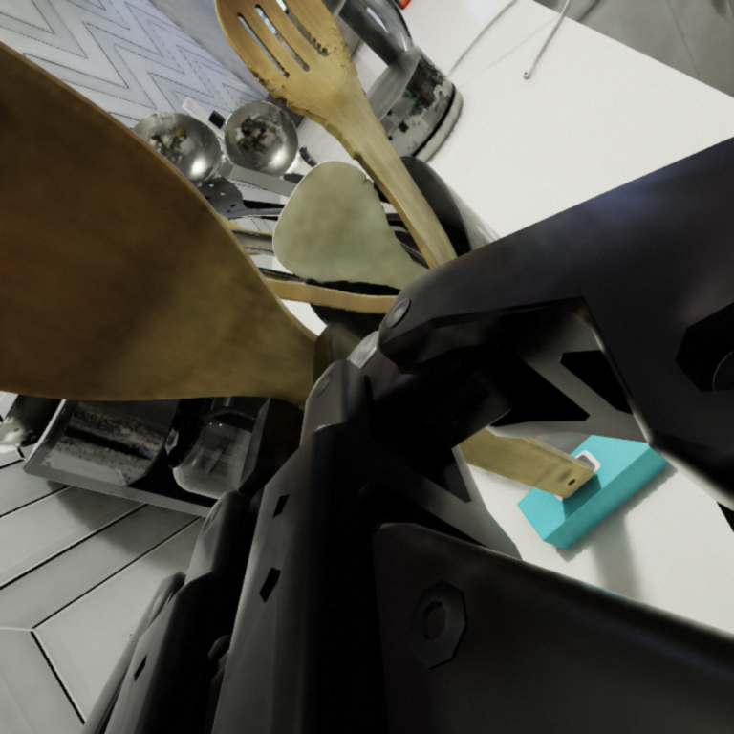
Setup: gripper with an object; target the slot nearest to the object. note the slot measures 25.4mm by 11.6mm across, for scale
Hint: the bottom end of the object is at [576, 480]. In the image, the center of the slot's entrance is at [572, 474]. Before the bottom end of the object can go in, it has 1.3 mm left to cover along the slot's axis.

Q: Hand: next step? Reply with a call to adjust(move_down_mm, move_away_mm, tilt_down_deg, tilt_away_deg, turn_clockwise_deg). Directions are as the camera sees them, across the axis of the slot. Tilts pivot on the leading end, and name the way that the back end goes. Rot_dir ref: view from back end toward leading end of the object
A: adjust(-1.8, 4.4, -3, 6, 0)

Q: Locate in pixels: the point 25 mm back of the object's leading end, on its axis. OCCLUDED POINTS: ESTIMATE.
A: [557, 472]

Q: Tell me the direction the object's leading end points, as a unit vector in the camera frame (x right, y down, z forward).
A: [0.71, 0.34, 0.62]

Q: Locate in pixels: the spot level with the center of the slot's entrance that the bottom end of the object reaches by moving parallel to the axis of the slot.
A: [577, 481]

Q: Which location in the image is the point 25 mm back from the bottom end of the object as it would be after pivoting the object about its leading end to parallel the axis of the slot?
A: [554, 468]
